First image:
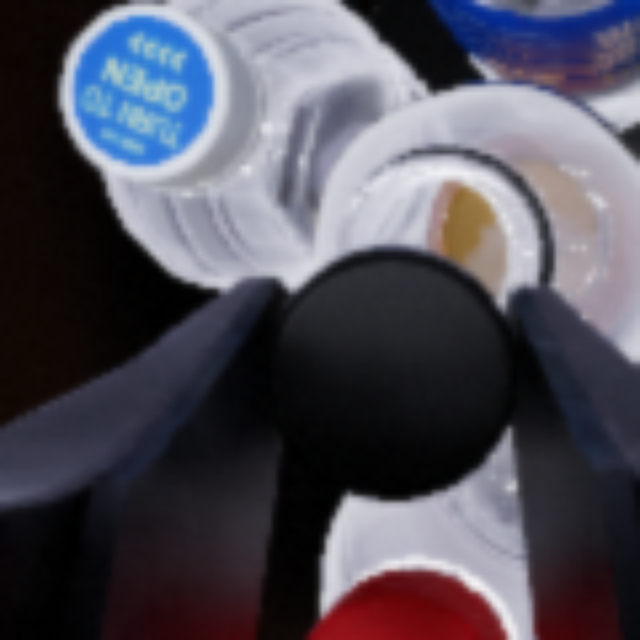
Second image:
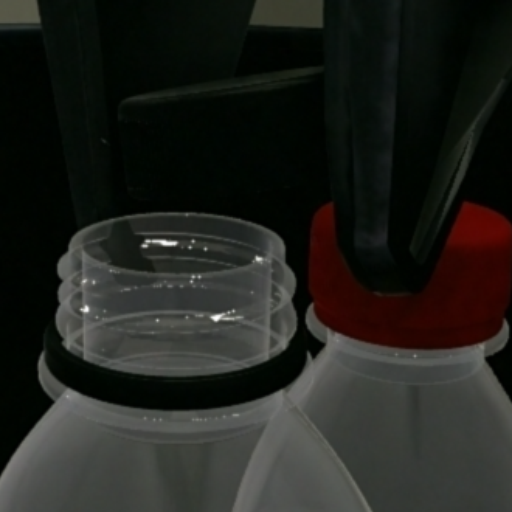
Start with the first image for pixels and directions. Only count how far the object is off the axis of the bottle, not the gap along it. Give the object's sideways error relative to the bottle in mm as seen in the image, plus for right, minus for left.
-3 mm
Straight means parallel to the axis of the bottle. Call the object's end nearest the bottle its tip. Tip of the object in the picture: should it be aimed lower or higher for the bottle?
lower
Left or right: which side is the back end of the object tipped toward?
Right
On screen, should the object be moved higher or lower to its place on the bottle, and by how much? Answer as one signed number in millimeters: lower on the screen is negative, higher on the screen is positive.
+13 mm
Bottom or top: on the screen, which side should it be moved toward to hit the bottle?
top
